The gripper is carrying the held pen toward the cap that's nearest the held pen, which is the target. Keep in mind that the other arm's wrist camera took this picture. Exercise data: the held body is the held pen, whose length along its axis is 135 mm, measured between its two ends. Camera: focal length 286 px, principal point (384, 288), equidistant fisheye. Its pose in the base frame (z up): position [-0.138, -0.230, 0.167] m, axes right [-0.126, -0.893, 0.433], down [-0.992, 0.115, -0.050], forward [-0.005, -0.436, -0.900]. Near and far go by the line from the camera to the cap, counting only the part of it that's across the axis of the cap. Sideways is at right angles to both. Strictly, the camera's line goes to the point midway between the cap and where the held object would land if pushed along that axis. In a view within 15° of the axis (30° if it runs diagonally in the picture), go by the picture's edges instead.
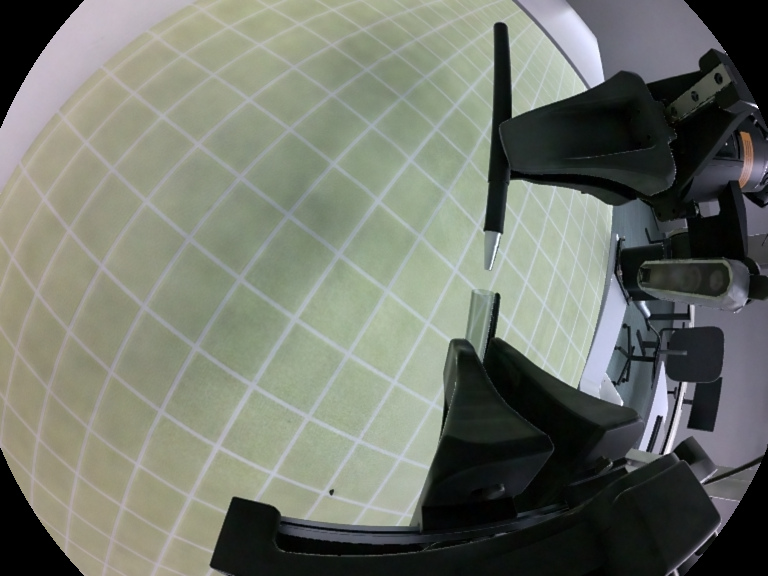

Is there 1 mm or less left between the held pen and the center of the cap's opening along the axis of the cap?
No
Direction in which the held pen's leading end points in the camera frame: [-0.15, 0.98, 0.10]
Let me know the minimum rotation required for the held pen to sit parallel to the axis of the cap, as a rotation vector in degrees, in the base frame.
[-3, -5, 9]
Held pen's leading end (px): (487, 270)
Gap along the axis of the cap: 9 mm
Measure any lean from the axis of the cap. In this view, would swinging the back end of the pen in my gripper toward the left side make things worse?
No
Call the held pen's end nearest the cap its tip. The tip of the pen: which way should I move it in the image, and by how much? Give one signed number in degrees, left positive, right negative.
-2°
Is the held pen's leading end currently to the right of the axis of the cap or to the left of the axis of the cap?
Right
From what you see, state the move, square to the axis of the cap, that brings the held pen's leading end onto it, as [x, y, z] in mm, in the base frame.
[-0.1, 1.6, 0.4]
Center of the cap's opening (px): (483, 292)
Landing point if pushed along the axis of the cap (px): (485, 291)
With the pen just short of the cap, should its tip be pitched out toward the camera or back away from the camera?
Back away from the camera
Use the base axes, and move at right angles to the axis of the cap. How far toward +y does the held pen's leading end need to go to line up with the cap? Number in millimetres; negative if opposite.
2
